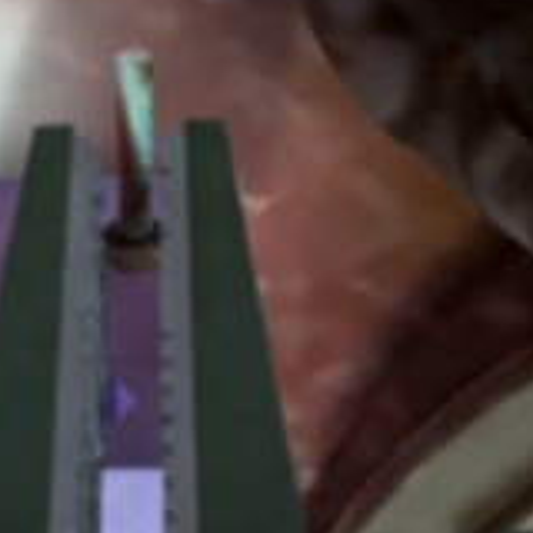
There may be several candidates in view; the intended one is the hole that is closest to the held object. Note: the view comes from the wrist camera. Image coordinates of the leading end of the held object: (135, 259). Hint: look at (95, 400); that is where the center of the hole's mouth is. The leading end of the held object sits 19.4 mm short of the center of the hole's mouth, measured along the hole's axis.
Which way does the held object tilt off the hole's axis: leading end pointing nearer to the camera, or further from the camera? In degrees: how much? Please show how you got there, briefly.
If it were straight, the held object would be seen about 57° from end-on
It's seen about 61° from end-on
Its tail end leans 61 - 57 = 4° further from the camera, so its leading end points nearer to the camera
Answer: 4 degrees nearer
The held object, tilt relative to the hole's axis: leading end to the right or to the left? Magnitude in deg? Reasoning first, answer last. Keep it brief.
Leading end at (135, 259)
20 mm back along its center line: (129, 110)
If it were straight, that would be at (130, 114)
The difference has a component of 1.2 px to the left
At about 8.57 px/mm, that's 1.2 / 8.57 = 0.1 mm
Its tail end leans asin(0.1 / 20) = 0° that way
Answer: 0 degrees
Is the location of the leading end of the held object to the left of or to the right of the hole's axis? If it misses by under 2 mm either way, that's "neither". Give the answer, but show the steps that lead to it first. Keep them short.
Leading end at (135, 259), hole at (95, 400)
Gap along the axis ≈ 19.4 mm
Pushed straight in, it lands at (139, 388)
Its miss has a component of 44.6 px to the right
Scale that way ≈ 7.94 px/mm
Offset = 44.6 / 7.94 = 5.6 mm
Answer: Right
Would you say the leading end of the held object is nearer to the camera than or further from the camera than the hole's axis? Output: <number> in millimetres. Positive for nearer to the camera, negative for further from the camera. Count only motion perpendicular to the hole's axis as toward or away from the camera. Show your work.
Leading end at (135, 259), hole at (95, 400)
Gap along the axis ≈ 19.4 mm
Pushed straight in, it lands at (139, 388)
Its miss has a component of 11.1 px further from the camera
Scale that way ≈ 4.87 px/mm
Offset = 11.1 / 4.87 = 2.3 mm
Answer: -2.3
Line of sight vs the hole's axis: 53 degrees
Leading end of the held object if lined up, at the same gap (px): (89, 271)
